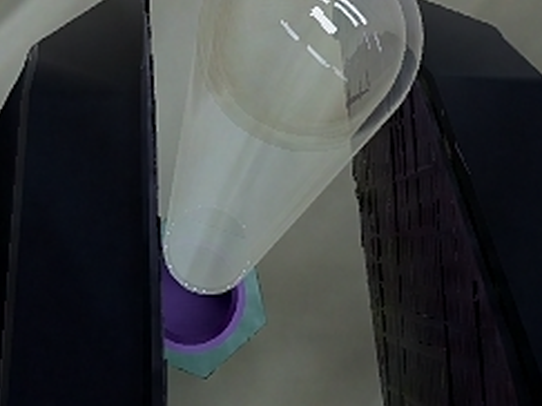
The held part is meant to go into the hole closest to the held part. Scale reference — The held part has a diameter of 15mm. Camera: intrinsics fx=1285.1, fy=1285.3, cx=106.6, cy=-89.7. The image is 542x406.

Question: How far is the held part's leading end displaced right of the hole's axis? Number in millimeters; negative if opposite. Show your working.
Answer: Leading end at (208,247), hole at (189,294)
Gap along the axis ≈ 3.2 mm
Pushed straight in, it lands at (208,248)
Its miss has a component of 19.7 px right
Scale that way ≈ 5.97 px/mm
Offset = 19.7 / 5.97 = 3.3 mm
Final answer: 3.3
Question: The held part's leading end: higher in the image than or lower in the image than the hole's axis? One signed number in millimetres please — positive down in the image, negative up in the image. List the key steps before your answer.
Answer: Leading end at (208,247), hole at (189,294)
Gap along the axis ≈ 3.2 mm
Pushed straight in, it lands at (208,248)
Its miss has a component of 45.8 px up in the image
Scale that way ≈ 6.19 px/mm
Offset = 45.8 / 6.19 = 7.4 mm
Final answer: -7.4
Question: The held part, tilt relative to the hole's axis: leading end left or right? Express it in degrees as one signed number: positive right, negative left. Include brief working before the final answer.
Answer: Leading end at (208,247)
50 mm back along its center line: (224,212)
If it were straight, that would be at (212,235)
The difference has a component of 13.2 px right
At about 7.76 px/mm, that's 13.2 / 7.76 = 1.7 mm
Its rear end leans asin(1.7 / 50) = 2° that way, so its leading end points left
Final answer: -2
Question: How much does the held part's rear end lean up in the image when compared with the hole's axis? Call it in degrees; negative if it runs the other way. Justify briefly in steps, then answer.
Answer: Leading end at (208,247)
50 mm back along its center line: (224,212)
If it were straight, that would be at (212,235)
The difference has a component of 23.3 px up in the image
At about 7.96 px/mm, that's 23.3 / 7.96 = 2.9 mm
Its rear end leans asin(2.9 / 50) = 3° that way, so its leading end points down in the image
Final answer: 3
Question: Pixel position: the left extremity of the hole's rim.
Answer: (140,294)
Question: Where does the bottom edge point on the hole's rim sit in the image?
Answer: (190,345)
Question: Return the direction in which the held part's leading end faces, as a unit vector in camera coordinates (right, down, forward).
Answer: [0.03, 0.34, 0.94]
